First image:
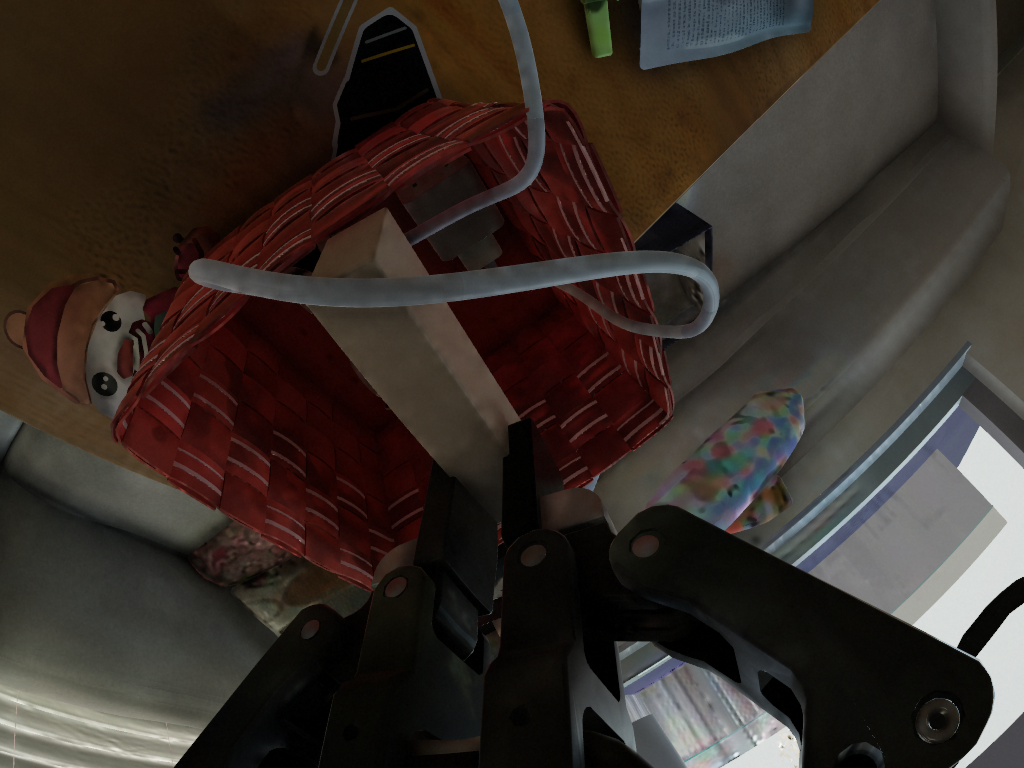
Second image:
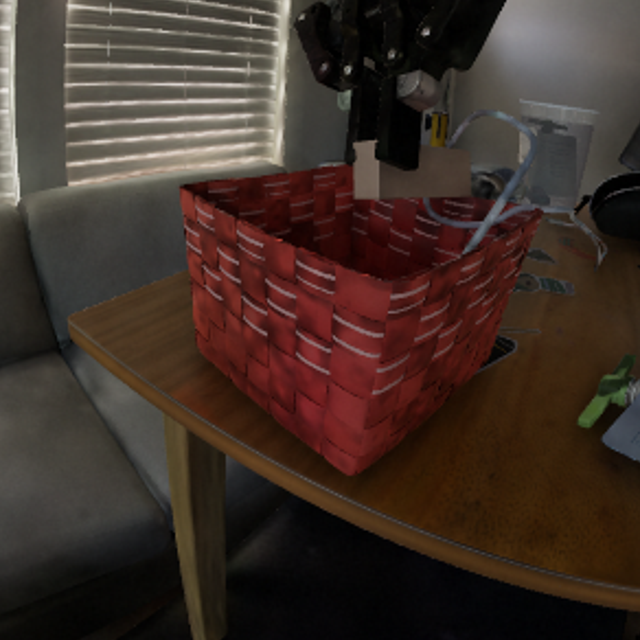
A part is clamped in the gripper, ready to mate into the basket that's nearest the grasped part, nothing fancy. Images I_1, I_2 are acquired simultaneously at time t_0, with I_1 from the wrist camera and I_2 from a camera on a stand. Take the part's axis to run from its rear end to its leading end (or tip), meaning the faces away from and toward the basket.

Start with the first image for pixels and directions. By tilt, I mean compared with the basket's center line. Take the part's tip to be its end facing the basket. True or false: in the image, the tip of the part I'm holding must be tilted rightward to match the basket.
False
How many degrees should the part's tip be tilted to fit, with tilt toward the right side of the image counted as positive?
-14°
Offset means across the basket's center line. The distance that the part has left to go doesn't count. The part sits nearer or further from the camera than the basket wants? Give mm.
Nearer, 27 mm.
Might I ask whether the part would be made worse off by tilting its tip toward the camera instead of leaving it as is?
No
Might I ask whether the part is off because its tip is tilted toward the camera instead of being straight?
No
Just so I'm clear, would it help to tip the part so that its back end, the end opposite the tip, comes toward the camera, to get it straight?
No
